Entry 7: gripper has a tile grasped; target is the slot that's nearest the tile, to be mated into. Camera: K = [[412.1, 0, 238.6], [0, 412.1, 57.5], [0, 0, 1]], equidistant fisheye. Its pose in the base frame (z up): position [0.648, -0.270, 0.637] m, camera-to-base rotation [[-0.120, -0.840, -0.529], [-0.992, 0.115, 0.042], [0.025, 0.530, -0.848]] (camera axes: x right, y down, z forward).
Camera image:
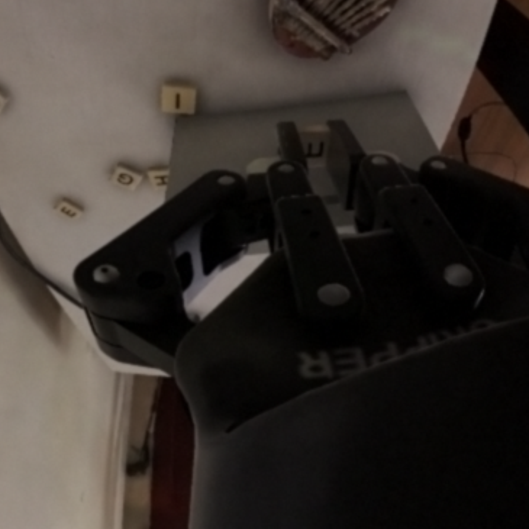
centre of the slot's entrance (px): (331, 199)
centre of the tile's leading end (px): (306, 164)
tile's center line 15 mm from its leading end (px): (309, 137)
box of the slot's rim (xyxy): [309, 192, 353, 207]
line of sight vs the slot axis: 38°
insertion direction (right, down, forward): [0.12, 0.84, 0.53]
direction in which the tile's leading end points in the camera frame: [0.02, 0.90, 0.44]
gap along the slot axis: 24 mm
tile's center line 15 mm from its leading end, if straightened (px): (306, 139)
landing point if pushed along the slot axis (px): (307, 199)
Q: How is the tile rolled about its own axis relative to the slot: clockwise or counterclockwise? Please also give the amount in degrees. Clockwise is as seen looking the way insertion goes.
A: 0°
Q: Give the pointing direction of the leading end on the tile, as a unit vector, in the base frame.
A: [-0.99, 0.10, 0.10]
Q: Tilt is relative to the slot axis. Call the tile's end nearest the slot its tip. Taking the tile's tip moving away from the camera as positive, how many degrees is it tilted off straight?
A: -7°
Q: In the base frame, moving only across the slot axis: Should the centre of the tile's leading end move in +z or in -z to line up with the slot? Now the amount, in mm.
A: +z, 2 mm
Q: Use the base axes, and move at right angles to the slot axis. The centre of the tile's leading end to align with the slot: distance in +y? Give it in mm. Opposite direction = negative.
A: -11
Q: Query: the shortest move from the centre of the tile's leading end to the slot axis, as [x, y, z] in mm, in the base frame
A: [0.0, -11.1, 2.2]
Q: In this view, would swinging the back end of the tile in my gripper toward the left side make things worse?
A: No
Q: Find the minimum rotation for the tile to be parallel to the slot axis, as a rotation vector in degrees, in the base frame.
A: [0, -6, 6]
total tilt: 8°
